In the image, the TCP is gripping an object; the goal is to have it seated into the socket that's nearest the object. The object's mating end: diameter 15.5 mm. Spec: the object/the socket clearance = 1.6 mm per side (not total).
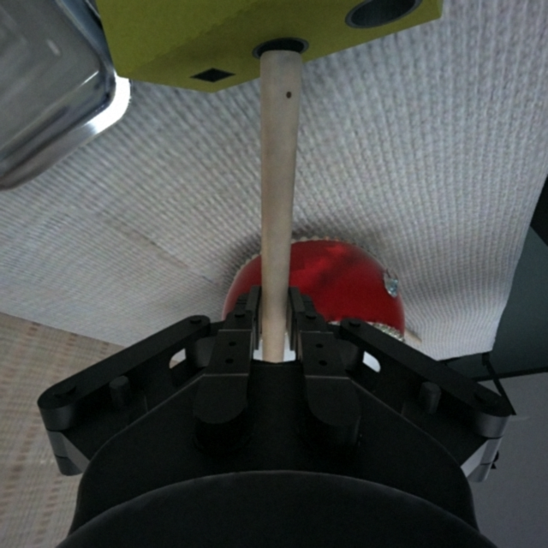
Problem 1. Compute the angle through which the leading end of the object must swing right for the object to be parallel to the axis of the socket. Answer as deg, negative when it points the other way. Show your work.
Leading end at (281, 52)
50 mm back along its center line: (277, 190)
If it were straight, that would be at (291, 193)
The difference has a component of 14.2 px left
At about 2.19 px/mm, that's 14.2 / 2.19 = 6.5 mm
Its rear end leans asin(6.5 / 50) = 7° that way, so its leading end points right
Answer: -7

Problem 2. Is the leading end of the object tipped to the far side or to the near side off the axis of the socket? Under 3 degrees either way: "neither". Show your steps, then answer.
If it were straight, the object would be seen about 74° from end-on
It's seen about 83° from end-on
Its rear end leans 83 - 74 = 9° to the far side, so its leading end points to the near side
Answer: near side

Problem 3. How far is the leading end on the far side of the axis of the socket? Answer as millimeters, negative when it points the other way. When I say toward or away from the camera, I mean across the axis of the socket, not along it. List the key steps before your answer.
Leading end at (281, 52), socket at (280, 50)
Gap along the axis ≈ 3.3 mm
Pushed straight in, it lands at (280, 40)
Its miss has a component of 9.6 px to the near side
Scale that way ≈ 1.04 px/mm
Offset = 9.6 / 1.04 = 9.2 mm
Answer: -9.2
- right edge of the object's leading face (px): (301, 52)
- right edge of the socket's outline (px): (304, 46)
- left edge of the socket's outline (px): (256, 53)
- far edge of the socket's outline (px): (281, 58)
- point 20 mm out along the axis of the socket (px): (284, 109)
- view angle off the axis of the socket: 73 degrees
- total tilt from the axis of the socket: 12 degrees
